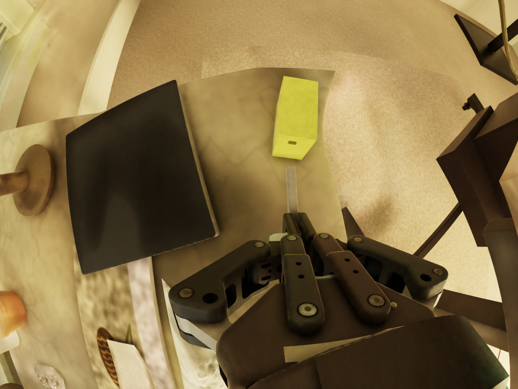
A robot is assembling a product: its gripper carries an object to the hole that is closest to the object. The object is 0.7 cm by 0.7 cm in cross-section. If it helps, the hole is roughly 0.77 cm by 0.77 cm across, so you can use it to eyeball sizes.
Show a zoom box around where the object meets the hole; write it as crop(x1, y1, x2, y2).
crop(240, 120, 340, 220)
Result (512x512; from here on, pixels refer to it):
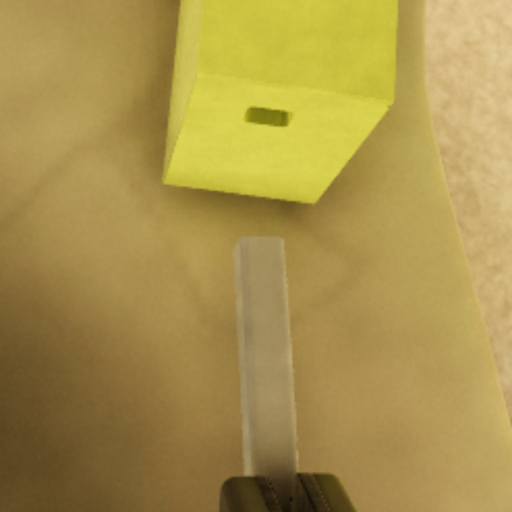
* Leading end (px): (258, 245)
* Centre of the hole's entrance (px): (268, 117)
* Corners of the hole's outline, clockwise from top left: (248, 105), (295, 112), (286, 128), (241, 121)
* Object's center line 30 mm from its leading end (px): (269, 432)
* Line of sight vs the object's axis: 66°
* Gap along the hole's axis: 2.31 cm
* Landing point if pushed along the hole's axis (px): (269, 107)
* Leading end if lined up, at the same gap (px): (257, 252)
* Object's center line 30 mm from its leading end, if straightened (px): (240, 437)
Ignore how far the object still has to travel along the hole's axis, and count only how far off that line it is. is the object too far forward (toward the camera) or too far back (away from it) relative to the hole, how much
too far forward, 4.5 mm
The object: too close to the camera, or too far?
Too close
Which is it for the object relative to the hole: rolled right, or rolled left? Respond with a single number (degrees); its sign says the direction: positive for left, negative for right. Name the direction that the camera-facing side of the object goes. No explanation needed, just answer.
-2
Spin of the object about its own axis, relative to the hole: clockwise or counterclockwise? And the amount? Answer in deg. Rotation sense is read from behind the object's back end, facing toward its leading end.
Clockwise, 2°
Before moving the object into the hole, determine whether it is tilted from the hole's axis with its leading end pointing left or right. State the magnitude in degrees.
Left, 8°
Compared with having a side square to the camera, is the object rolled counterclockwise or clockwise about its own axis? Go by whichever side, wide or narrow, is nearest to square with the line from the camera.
Clockwise
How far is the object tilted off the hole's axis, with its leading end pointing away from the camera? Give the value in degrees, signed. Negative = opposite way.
9
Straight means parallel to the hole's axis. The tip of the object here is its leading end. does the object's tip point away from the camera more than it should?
yes
